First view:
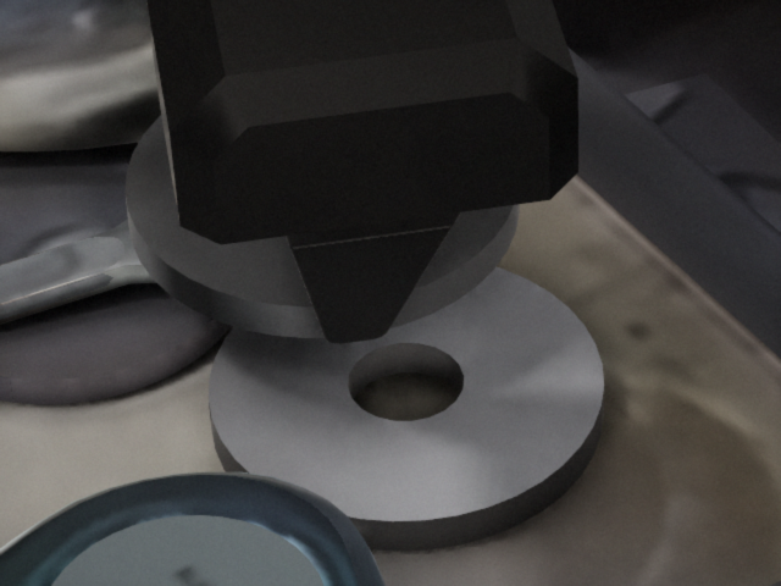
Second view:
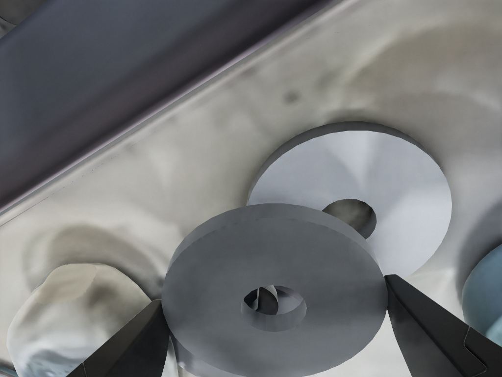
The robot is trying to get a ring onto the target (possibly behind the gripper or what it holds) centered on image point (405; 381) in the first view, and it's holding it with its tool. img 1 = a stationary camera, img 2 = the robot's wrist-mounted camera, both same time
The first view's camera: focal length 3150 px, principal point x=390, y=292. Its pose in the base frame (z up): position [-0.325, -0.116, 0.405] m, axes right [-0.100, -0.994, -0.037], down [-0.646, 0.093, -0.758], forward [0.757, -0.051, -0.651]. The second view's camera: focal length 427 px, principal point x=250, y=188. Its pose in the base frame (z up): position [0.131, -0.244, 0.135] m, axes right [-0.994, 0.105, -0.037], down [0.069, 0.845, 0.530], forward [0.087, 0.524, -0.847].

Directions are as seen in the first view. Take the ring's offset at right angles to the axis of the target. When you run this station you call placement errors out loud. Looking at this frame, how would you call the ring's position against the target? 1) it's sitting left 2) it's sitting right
1
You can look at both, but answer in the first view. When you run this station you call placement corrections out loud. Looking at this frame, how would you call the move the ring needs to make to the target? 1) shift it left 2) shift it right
2
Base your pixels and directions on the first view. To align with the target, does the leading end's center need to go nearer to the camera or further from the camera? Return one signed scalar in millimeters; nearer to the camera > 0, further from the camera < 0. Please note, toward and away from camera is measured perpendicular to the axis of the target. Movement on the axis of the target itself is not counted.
27.3
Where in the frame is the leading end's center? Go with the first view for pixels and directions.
x=323, y=207
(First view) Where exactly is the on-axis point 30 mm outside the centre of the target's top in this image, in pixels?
x=400, y=259
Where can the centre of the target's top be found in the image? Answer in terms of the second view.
x=346, y=223
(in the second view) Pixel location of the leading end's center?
x=273, y=292
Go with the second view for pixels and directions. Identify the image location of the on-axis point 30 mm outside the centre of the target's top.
x=361, y=282
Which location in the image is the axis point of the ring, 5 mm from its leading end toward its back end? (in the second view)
x=273, y=303
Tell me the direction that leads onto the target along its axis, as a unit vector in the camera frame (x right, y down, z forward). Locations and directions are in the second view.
[0.04, -0.53, 0.85]
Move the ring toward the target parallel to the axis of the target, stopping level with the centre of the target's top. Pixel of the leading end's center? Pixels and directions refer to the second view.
x=272, y=252
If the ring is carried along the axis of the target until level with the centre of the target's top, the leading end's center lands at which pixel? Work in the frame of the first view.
x=329, y=290
